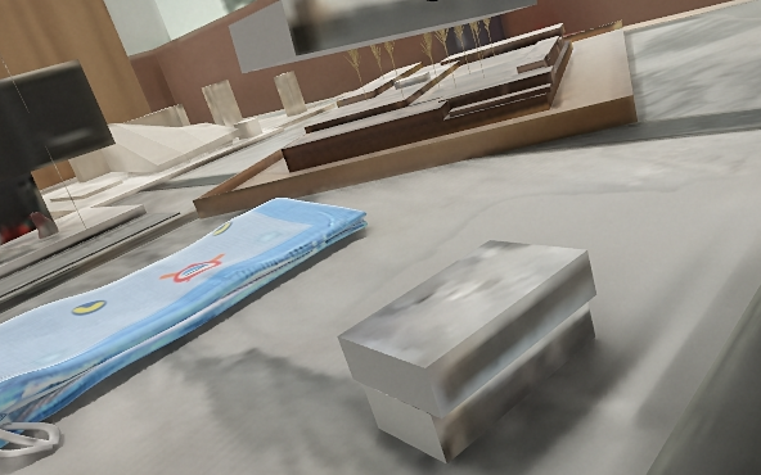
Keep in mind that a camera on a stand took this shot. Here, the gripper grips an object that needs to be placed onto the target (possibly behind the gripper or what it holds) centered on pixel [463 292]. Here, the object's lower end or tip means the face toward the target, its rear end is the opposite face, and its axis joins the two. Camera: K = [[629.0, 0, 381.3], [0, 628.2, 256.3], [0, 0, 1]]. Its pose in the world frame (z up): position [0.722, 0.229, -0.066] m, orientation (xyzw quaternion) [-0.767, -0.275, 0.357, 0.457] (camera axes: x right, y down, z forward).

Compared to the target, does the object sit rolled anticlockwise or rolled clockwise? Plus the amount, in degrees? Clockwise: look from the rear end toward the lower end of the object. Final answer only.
1.2° clockwise

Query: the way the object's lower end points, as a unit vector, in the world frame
[0.00, -0.09, -1.00]

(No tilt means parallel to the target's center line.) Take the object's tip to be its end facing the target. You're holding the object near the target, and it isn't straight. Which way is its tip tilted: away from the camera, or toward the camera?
toward

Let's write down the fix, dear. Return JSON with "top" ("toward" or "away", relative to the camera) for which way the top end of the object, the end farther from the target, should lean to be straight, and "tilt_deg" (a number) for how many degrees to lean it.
{"top": "toward", "tilt_deg": 3.0}
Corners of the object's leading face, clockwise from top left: (241, 73), (295, 56), (537, 4), (466, 23)
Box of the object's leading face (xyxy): [241, 4, 537, 73]
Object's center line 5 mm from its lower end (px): (393, 17)
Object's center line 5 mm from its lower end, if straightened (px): (391, 17)

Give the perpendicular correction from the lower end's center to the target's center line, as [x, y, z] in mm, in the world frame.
[-14.6, 9.1, 0.0]

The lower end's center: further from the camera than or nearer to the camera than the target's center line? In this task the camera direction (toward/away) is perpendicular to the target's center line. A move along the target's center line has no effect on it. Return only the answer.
Nearer

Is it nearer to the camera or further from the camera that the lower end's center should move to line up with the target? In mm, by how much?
17 mm further

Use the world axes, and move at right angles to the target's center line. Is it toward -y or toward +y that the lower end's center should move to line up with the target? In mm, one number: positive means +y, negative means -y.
9
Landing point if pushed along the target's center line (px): (475, 312)
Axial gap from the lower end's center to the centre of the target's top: 85 mm

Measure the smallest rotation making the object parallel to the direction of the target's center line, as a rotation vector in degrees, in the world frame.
[5, 0, 0]
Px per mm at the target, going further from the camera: 1.2
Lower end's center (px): (397, 36)
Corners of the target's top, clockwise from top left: (335, 336), (489, 239), (589, 249), (425, 369)
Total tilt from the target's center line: 5.0°
